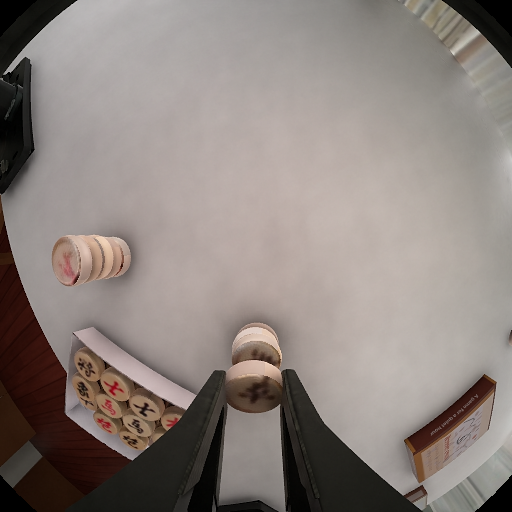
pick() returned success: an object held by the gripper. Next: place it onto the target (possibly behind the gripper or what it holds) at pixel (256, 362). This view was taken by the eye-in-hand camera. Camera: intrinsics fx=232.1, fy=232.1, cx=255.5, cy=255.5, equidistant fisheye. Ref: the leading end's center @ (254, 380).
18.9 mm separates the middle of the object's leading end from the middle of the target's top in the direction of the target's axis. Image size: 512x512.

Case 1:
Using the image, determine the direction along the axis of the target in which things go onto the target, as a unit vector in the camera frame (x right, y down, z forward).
[0.02, -0.08, 1.00]

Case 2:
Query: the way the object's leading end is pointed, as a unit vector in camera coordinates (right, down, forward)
[0.01, -0.23, 0.97]

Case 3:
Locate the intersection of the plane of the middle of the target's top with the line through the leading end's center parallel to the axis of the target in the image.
(255, 359)

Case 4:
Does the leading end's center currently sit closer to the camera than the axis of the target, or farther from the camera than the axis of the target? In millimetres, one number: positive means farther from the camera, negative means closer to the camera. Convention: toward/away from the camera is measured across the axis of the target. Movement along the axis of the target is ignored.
-1.5

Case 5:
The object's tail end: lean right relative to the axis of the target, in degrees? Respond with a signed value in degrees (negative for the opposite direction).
+0.9

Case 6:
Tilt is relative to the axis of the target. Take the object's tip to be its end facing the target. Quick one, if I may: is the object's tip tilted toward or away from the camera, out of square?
Toward

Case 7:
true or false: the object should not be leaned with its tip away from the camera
false
